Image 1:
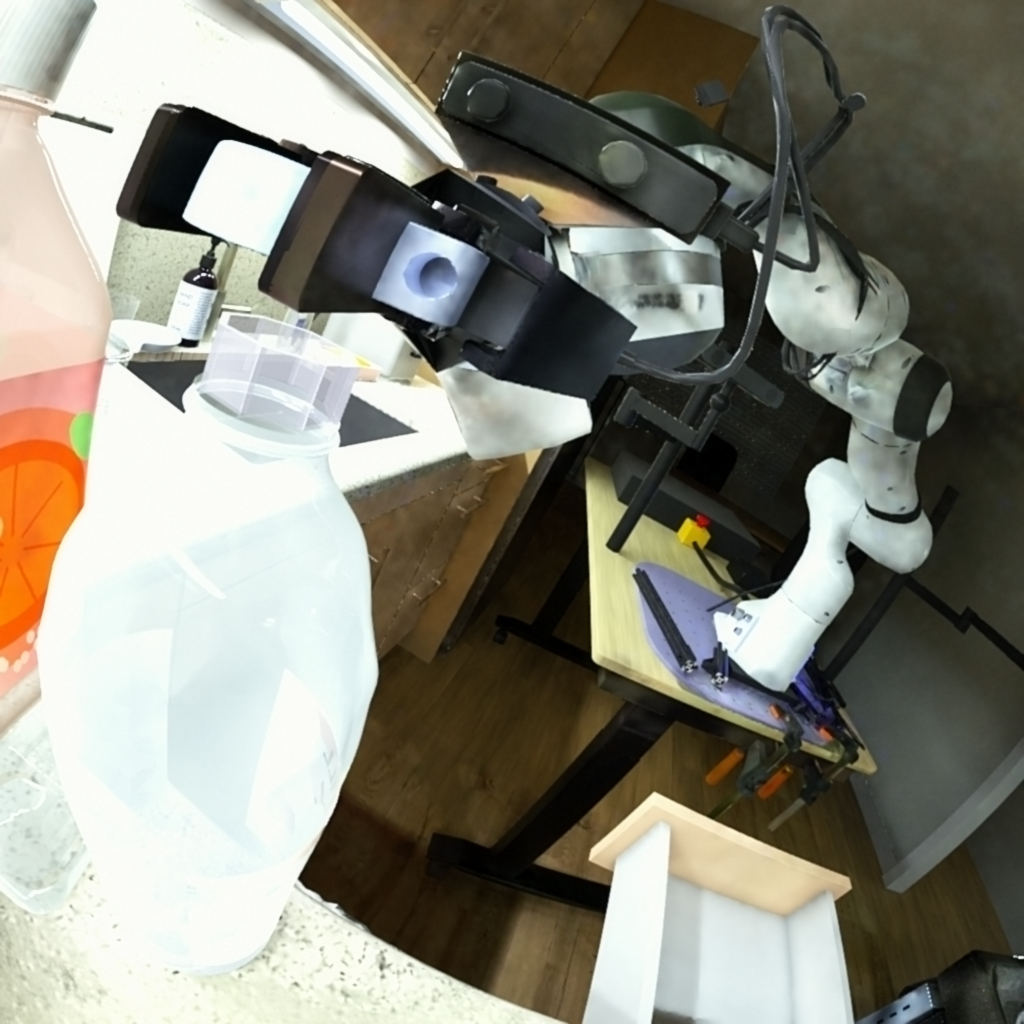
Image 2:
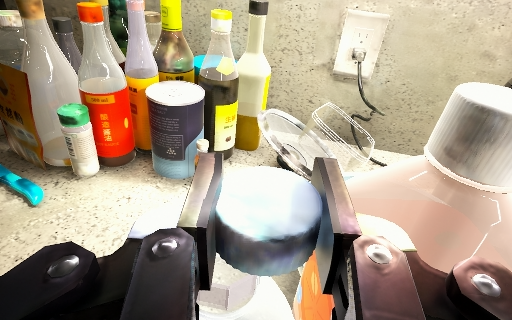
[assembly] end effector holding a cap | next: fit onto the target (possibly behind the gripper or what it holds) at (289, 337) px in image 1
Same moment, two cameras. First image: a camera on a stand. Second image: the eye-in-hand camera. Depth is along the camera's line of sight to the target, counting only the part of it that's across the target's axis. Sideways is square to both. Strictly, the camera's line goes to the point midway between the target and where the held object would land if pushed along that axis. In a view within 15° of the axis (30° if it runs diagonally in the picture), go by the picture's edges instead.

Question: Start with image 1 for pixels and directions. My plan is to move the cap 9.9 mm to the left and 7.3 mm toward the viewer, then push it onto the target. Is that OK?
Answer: No. That move goes the wrong way. Tilt the cap's back end 3° to the left, pivoting on its leading end. Move the cap 9.9 mm to the right and 7.3 mm toward the viewer. Then push it straight on.
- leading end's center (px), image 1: (265, 246)
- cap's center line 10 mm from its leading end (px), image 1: (291, 195)
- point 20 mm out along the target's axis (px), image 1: (335, 227)
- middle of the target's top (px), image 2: (222, 253)
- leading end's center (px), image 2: (263, 232)
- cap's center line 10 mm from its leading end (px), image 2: (265, 208)
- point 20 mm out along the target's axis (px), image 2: (225, 209)
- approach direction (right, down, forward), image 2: [-0.10, 0.82, 0.56]
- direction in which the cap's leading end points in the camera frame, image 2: [-0.05, 0.83, 0.56]
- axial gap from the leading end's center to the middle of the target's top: 12.8 mm
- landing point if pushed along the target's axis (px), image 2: (259, 258)
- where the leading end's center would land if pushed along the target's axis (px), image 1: (240, 313)
